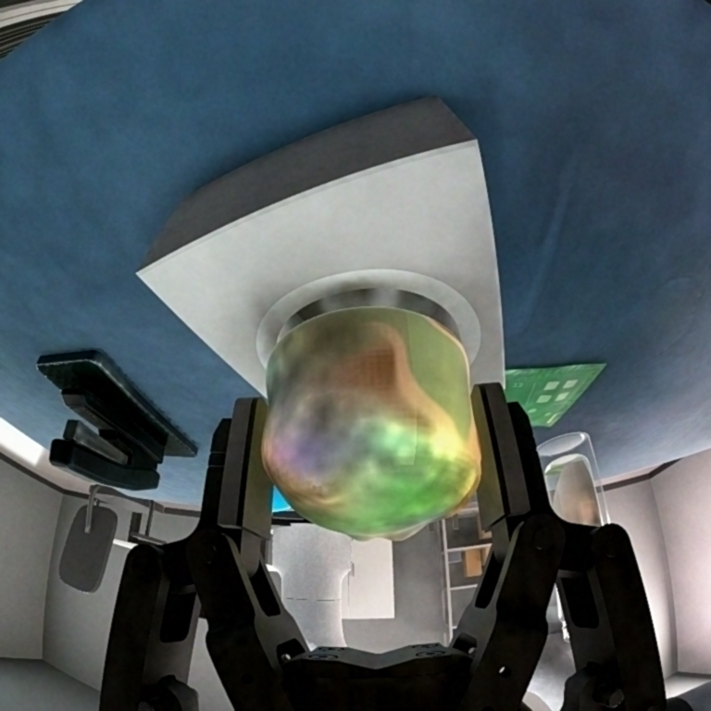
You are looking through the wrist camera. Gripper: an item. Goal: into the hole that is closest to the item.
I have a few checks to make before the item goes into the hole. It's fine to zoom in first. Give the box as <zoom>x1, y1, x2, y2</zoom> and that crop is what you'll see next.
<zoom>120, 170, 550, 600</zoom>
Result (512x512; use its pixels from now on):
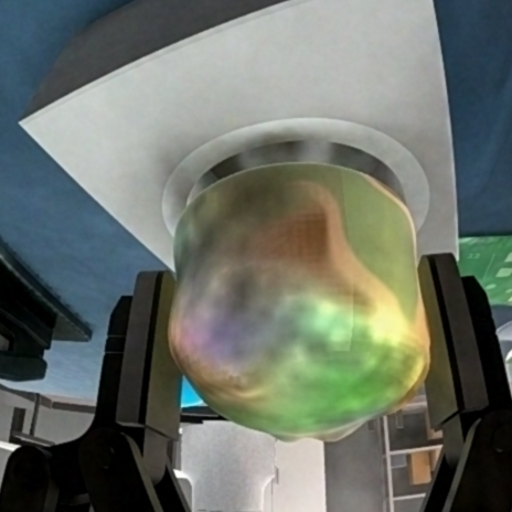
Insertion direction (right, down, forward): [-0.01, -0.80, 0.60]
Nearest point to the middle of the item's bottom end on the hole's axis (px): x=297, y=247
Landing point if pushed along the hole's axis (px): x=292, y=210
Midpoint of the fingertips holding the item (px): x=297, y=288
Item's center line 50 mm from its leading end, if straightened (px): x=299, y=432
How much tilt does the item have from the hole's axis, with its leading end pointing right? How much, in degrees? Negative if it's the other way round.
0
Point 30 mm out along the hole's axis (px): x=300, y=317
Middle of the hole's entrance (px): x=296, y=220
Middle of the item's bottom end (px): x=293, y=238
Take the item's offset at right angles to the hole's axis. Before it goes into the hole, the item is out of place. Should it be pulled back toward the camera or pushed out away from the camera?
Pushed out
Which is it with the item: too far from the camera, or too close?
Too close to the camera, 4.5 mm.
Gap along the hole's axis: 9.3 mm
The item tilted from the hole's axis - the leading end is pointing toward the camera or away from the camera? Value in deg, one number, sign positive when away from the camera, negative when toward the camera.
1
